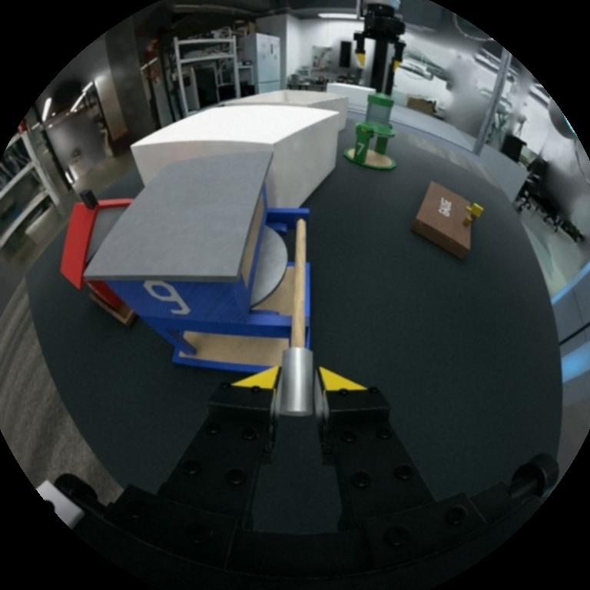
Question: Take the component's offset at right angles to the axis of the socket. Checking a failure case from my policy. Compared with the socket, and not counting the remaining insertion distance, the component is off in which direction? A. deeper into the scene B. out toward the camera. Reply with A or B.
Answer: B
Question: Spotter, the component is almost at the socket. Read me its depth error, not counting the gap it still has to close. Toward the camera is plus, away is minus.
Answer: +4.4 mm
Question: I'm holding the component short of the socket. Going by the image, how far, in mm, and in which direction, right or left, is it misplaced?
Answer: 3.2 mm, right
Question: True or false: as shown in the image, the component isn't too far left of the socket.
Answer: True
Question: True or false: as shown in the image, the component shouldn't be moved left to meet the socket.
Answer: False
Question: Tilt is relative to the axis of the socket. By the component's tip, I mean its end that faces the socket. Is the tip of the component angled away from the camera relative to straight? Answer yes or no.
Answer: yes
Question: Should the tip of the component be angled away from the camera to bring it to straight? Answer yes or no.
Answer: no
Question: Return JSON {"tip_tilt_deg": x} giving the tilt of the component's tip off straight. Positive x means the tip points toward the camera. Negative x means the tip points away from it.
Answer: {"tip_tilt_deg": -7}
